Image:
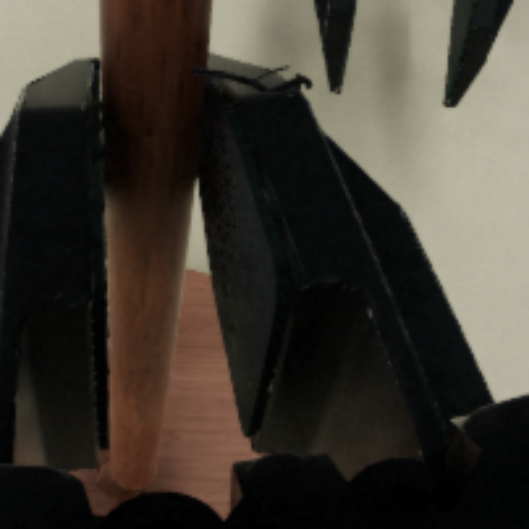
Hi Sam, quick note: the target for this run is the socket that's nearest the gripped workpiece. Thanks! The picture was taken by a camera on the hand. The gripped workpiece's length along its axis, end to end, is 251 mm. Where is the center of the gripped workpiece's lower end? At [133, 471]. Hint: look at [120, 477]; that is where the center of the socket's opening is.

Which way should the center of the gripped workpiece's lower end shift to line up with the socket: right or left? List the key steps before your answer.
Bottom at [133, 471], socket at [120, 477]
Gap along the axis ≈ 2.6 mm
Pushed straight in, it lands at [133, 473]
Its miss has a component of 13.1 px right
Scale that way ≈ 3.72 px/mm
Offset = 13.1 / 3.72 = 3.5 mm
Answer: left
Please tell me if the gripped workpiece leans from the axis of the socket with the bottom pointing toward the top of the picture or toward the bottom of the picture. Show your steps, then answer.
Bottom at [133, 471]
50 mm back along its center line: [138, 410]
If it were straight, that would be at [138, 420]
The difference has a component of 9.6 px toward the top of the picture
At about 4.14 px/mm, that's 9.6 / 4.14 = 2.3 mm
Its upper end leans asin(2.3 / 50) = 3° that way, so its bottom points toward the bottom of the picture
Answer: down
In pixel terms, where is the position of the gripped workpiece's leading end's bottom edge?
[134, 490]
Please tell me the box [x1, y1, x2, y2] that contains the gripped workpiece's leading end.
[111, 451, 156, 490]
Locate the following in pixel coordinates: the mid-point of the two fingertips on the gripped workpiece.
[141, 69]
